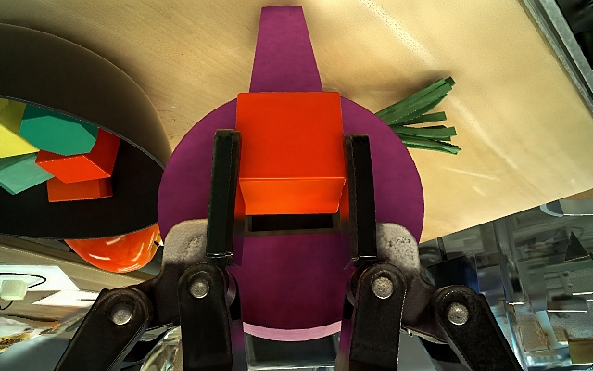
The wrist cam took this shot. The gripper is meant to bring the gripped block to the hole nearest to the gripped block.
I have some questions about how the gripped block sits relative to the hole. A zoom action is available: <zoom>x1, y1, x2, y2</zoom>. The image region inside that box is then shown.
<zoom>200, 70, 390, 260</zoom>
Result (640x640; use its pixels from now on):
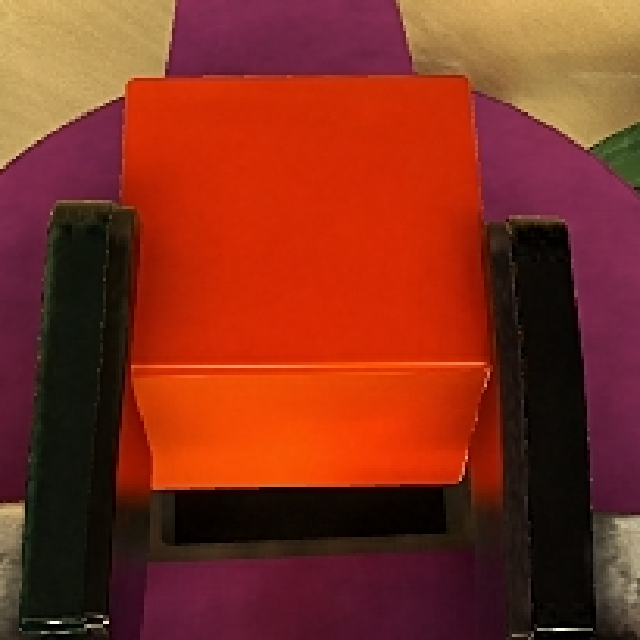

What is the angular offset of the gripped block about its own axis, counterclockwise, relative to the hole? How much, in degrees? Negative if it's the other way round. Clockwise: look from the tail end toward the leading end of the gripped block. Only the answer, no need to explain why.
-2

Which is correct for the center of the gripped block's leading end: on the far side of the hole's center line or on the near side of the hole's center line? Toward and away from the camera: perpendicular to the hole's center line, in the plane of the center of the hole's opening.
near side

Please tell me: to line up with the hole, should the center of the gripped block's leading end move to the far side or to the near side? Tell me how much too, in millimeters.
2 mm to the far side

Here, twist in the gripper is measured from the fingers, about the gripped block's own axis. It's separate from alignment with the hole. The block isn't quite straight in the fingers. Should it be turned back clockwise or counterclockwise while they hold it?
It should be turned back clockwise, 2 degrees.

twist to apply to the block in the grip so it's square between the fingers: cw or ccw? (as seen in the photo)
cw

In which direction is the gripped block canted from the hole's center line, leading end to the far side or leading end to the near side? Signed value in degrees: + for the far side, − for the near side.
1

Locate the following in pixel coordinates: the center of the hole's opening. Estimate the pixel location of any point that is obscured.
(307,406)

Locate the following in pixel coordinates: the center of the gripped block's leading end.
(301,352)

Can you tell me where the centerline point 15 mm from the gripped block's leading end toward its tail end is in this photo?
(301,281)

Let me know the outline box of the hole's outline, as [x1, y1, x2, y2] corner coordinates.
[160, 279, 465, 546]

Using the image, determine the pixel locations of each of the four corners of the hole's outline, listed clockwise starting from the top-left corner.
(161,290), (439,279), (465,532), (160,546)

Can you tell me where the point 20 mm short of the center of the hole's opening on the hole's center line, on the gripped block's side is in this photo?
(306,321)

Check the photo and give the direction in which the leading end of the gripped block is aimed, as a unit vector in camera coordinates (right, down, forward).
[-0.02, 0.44, 0.90]

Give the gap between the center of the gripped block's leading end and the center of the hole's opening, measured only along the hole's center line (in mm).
17

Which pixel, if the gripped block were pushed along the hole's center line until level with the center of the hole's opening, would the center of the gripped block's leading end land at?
(302,420)

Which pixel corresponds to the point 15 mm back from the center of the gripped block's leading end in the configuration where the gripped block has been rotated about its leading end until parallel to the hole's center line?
(300,278)

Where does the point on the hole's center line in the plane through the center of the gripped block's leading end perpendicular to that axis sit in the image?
(306,337)

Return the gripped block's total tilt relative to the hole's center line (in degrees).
1
